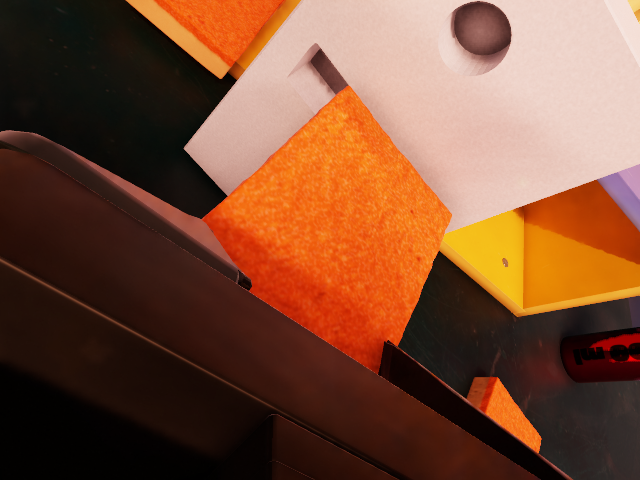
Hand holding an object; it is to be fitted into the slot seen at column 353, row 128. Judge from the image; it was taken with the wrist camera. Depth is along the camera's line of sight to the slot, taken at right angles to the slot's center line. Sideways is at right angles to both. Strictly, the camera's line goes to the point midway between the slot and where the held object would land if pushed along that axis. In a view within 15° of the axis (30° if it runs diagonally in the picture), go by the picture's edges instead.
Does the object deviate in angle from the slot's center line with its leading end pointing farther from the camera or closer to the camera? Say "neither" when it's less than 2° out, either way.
neither
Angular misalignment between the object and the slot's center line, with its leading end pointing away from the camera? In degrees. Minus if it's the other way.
+1
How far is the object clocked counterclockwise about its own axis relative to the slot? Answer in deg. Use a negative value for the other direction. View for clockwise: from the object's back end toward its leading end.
+1
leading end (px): (386, 164)
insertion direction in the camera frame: [0.46, -0.62, 0.63]
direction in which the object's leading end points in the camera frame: [0.46, -0.62, 0.64]
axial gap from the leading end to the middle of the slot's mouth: 4.6 mm
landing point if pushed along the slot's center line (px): (390, 159)
